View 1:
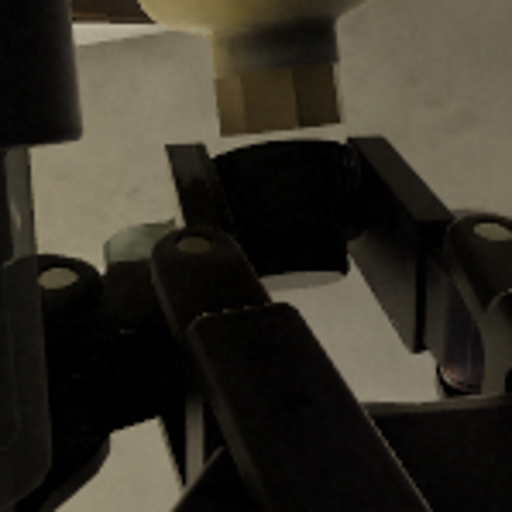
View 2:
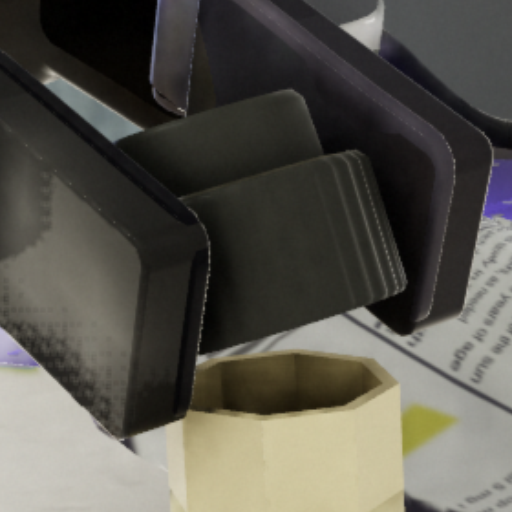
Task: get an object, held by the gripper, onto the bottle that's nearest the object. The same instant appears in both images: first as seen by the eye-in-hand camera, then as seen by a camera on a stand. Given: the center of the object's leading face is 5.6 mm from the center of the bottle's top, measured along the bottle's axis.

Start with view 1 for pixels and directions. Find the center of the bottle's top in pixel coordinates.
(283, 129)
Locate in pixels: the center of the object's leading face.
(277, 162)
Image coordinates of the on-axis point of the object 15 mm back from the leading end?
(289, 248)
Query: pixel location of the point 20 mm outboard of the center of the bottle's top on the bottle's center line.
(298, 244)
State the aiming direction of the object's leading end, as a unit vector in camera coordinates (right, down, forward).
[-0.07, -0.92, 0.38]
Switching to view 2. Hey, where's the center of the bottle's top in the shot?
(279, 383)
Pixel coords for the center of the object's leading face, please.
(266, 329)
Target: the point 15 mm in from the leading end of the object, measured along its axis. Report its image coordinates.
(219, 174)
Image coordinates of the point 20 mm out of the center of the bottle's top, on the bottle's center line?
(268, 173)
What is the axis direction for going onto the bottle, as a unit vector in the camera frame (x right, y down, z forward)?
[0.06, 0.98, 0.20]
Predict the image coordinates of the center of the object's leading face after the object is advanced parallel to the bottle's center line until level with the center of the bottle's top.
(269, 388)
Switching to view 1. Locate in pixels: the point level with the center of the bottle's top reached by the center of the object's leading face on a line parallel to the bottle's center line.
(273, 130)
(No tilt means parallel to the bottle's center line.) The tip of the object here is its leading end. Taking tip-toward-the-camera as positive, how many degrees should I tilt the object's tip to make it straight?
19 degrees
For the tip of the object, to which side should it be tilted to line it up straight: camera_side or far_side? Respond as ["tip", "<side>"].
["tip", "camera_side"]
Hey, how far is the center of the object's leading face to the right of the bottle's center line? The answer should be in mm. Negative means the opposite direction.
-1.7
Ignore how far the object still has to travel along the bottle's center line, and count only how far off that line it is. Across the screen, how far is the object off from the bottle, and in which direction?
1.7 mm to the left
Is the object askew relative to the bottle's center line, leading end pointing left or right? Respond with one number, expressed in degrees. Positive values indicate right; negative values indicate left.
0
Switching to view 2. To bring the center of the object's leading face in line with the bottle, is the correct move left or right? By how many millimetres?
Right, 1.0 mm
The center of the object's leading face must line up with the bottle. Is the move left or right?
Right
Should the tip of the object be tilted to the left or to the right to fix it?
The tip should be tilted to the left.
